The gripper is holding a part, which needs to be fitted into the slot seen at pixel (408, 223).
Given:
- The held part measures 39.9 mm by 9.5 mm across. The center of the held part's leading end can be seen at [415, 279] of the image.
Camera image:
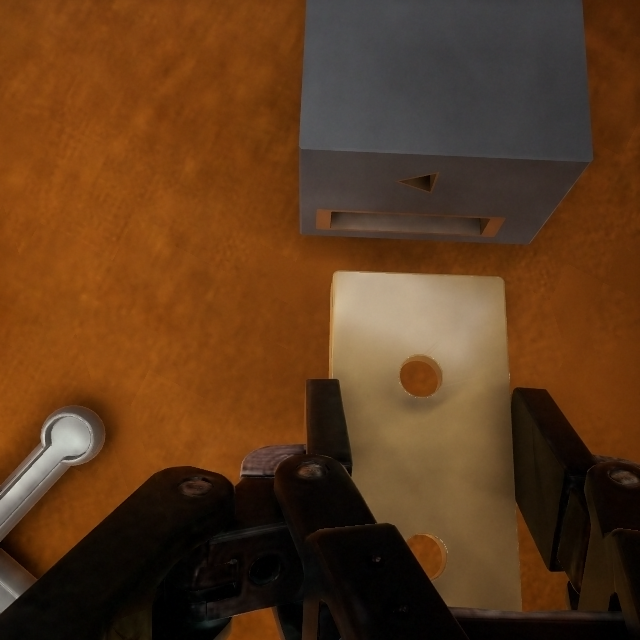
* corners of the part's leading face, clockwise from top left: [332, 269], [504, 275], [494, 289], [330, 283]
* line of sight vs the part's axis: 69 degrees
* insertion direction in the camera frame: [0.04, -0.96, 0.28]
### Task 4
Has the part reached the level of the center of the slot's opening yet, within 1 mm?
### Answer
no
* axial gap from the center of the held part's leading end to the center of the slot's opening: 22 mm
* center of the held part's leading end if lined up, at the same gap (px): [407, 301]
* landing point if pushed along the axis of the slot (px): [416, 196]
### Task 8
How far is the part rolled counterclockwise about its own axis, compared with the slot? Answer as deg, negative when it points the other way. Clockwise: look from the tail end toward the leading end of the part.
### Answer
-1
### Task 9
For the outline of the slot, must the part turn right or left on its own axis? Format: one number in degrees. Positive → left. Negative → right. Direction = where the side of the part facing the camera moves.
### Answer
1
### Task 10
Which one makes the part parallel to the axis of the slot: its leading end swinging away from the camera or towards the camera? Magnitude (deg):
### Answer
1 degree towards
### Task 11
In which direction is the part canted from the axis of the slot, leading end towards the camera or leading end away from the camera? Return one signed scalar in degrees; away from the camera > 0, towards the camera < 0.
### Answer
1
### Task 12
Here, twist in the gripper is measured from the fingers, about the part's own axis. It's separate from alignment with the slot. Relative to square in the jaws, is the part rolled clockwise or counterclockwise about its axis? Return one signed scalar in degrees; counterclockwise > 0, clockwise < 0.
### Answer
1
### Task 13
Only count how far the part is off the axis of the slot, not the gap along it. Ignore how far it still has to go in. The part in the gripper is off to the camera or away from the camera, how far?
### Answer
To the camera, 16 mm.
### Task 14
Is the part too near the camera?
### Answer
Yes
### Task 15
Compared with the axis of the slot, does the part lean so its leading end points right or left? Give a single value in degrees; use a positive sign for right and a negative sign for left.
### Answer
-1
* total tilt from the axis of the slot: 1 degree
